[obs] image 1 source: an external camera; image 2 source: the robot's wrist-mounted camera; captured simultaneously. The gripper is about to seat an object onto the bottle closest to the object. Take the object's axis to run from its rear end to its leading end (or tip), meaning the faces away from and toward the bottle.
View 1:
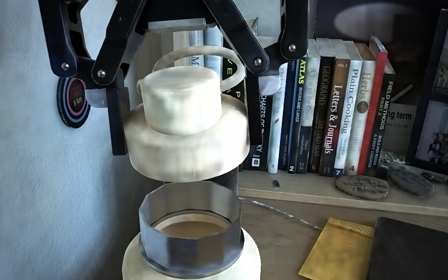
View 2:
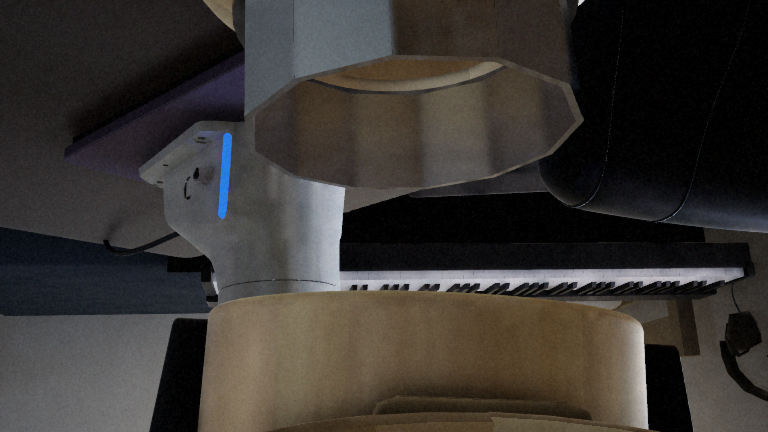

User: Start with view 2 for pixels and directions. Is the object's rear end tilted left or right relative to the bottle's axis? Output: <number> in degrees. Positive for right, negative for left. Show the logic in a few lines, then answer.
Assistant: Leading end at [422, 321]
10 mm back along its center line: [420, 382]
If it were straight, that would be at [425, 382]
The difference has a component of 4.9 px left
At about 6.07 px/mm, that's 4.9 / 6.07 = 0.8 mm
Its rear end leans asin(0.8 / 10) = 5° that way, so its leading end points right
Final answer: -5
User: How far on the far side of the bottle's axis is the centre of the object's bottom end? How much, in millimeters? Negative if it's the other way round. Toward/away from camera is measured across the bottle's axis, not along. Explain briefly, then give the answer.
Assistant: View 2: leading end at [422, 321], bottle at [412, 135]
View 1: leading end at [190, 150], bottle at [191, 206]
Let g be the gap along the axis, d the offset away from view 2's camera, and s the offset to the right in view 2
s ≈ -0.2 mm
In view 2 it looks 31.2 mm out along the axis: 0.93 g + 0.38 d = 31.2
In view 1 it looks 32.9 mm out along the axis: 0.82 g - 0.58 d = 32.9
Solving: g = 36.0 mm, d = -5.9 mm
Final answer: -5.9
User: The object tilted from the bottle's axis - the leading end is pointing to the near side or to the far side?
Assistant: near side
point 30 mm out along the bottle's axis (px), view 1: [190, 163]
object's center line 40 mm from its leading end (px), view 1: [183, 86]
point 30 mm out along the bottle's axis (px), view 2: [421, 292]
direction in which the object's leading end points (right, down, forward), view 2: [0.04, -0.97, 0.25]
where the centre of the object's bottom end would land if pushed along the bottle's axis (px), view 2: [410, 123]
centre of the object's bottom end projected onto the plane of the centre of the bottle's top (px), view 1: [191, 200]
